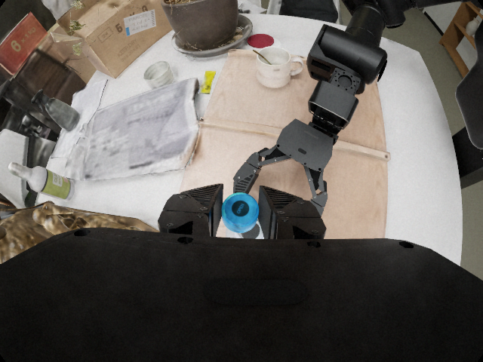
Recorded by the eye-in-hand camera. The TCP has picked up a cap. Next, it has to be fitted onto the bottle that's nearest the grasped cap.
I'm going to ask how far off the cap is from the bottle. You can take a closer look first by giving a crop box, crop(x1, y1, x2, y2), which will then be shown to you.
crop(190, 170, 290, 270)
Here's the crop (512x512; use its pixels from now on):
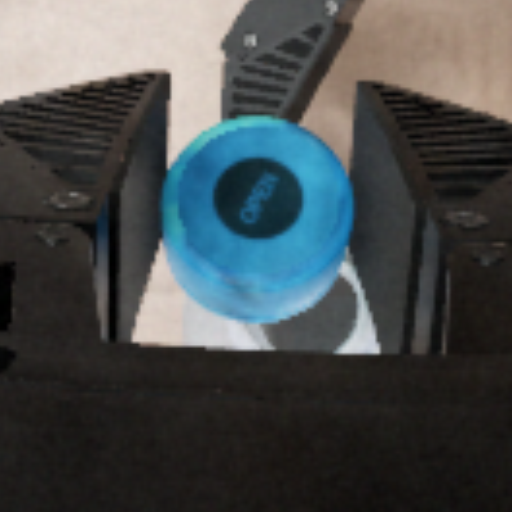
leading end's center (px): [254, 237]
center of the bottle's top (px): [302, 305]
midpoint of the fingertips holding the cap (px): [259, 156]
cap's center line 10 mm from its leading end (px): [256, 215]
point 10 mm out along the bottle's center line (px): [298, 302]
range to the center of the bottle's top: 20.3 cm
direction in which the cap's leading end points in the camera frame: [-0.04, 0.52, 0.85]
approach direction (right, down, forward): [0.10, 0.29, 0.95]
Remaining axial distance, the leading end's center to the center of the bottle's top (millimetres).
Can't tell exactly from nearly end-on: probably 22 to 43 mm. A side view would help.
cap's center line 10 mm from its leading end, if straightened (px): [248, 229]
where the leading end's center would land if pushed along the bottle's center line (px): [268, 254]
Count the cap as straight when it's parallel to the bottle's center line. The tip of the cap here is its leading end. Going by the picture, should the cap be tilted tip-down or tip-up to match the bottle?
tip-up
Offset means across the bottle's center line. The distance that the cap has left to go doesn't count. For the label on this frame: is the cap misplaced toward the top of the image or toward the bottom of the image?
Top
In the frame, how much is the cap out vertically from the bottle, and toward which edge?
10 mm, toward the top edge
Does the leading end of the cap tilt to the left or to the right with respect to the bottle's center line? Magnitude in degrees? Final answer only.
8° left
